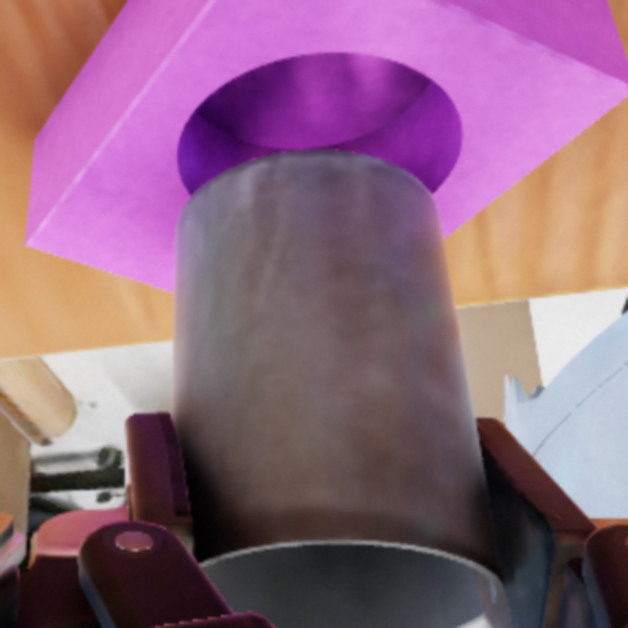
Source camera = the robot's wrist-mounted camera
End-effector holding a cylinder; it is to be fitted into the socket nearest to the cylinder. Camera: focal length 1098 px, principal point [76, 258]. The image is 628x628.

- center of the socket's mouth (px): [316, 155]
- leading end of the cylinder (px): [304, 231]
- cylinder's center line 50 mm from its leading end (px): [326, 518]
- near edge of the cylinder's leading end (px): [295, 148]
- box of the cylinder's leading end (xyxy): [175, 147, 438, 302]
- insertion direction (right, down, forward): [0.05, -0.81, 0.59]
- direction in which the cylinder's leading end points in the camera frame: [0.06, -0.82, 0.57]
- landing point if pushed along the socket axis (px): [302, 209]
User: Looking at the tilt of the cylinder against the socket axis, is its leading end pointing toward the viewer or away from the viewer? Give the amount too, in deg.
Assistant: toward, 1°
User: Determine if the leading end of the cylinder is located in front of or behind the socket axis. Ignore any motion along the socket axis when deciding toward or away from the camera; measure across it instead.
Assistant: behind
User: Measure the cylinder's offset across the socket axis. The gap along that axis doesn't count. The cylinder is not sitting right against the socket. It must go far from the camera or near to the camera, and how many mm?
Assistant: Near to the camera, by 13.5 mm.
